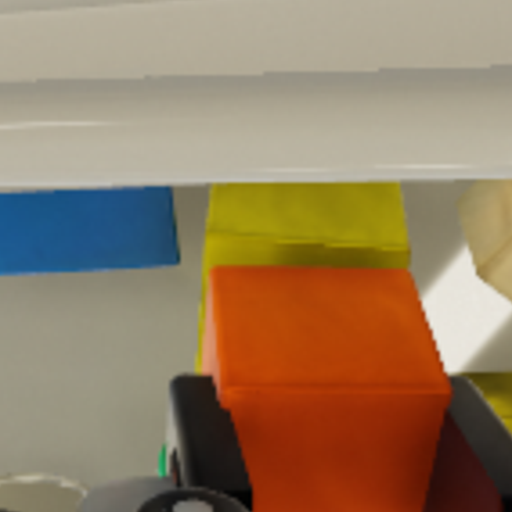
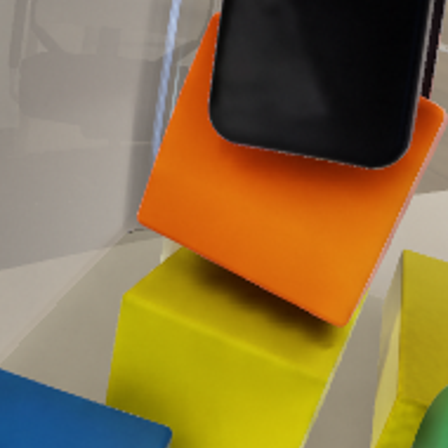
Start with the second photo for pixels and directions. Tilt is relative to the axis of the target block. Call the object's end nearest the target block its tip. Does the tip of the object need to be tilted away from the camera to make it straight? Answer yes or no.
yes
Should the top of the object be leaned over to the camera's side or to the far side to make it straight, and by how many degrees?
To the camera's side, 7 degrees.
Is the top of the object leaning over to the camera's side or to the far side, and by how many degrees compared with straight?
To the far side, 7 degrees.
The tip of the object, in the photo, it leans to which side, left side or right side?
left
